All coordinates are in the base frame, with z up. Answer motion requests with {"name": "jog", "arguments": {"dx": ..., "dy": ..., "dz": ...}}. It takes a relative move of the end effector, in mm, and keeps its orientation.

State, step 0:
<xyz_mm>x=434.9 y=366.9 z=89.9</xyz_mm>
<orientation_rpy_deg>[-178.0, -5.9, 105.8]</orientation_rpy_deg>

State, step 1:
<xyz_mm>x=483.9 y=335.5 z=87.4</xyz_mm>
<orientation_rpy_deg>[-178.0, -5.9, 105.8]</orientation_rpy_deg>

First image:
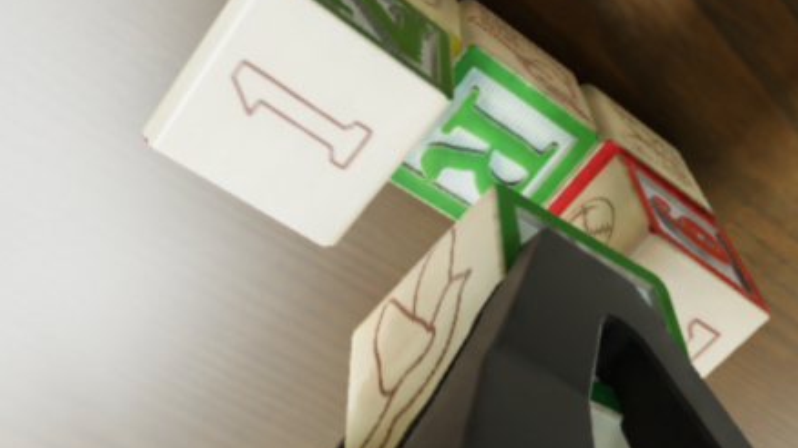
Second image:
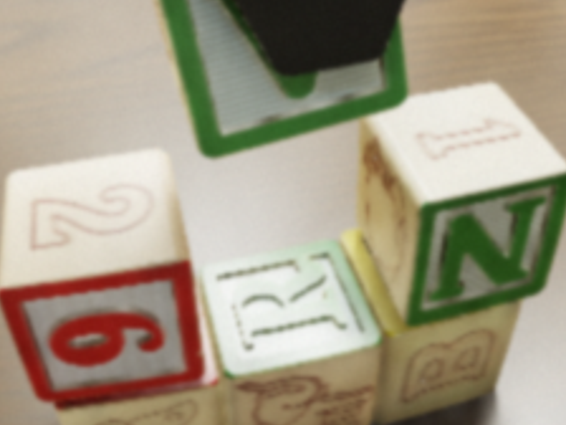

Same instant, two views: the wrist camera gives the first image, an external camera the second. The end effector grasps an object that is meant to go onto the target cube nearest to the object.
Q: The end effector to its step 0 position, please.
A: {"name": "jog", "arguments": {"dx": -49.0, "dy": 31.4, "dz": 2.5}}
